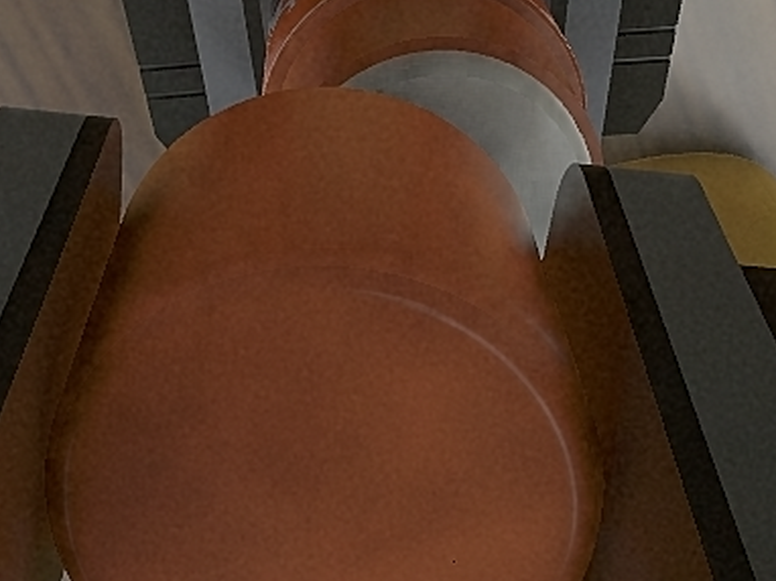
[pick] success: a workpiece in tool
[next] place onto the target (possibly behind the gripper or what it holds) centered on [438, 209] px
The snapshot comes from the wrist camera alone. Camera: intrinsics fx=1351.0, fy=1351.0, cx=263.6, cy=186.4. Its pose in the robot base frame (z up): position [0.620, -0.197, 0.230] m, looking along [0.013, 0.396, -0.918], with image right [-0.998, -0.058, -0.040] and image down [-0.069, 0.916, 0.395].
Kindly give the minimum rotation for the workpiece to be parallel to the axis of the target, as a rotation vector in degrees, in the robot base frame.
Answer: [-1, 0, 0]

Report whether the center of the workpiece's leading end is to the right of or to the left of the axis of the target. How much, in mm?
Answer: 8.3 mm left

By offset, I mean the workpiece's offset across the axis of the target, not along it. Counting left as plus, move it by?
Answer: -8.3 mm

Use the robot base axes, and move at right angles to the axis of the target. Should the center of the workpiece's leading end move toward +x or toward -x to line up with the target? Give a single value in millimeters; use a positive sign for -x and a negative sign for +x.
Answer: +8.4

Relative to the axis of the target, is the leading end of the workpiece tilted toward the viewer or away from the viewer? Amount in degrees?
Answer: 1° away

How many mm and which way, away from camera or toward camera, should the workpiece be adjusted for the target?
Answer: 1.1 mm away from the camera.

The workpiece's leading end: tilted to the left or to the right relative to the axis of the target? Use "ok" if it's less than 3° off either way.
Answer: ok

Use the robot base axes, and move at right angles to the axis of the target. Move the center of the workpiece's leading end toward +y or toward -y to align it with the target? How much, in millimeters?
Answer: 0.4 mm -y

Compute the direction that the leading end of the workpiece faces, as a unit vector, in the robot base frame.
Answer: [-0.01, 0.02, -1.00]
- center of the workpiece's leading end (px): (324,287)
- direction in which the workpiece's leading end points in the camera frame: [0.05, -0.38, 0.93]

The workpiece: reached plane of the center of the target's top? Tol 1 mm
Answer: no
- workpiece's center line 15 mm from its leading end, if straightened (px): (324,415)
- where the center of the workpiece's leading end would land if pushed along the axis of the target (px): (323,207)
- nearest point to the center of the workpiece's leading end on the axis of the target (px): (454,290)
